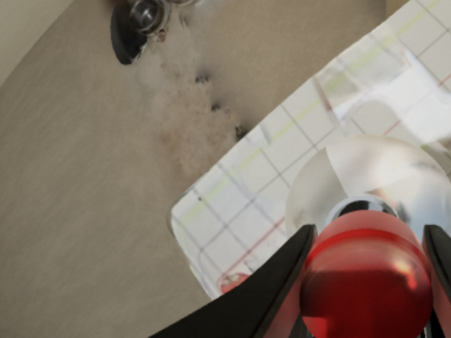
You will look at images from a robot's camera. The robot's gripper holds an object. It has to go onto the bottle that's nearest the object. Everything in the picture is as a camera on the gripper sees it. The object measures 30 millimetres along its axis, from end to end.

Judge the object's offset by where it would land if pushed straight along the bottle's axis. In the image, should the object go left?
Yes
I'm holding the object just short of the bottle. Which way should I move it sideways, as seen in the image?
Left.
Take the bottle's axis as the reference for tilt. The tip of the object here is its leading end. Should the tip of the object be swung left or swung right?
It should be swung right.
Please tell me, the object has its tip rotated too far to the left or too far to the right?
Too far to the left.
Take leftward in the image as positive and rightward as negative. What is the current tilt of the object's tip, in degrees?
3°
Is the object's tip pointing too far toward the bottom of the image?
No
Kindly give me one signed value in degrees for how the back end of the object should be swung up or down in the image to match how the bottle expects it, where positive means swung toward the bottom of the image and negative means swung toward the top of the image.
-7°
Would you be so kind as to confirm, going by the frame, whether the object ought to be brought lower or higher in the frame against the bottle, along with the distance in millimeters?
Higher, 5.9 mm
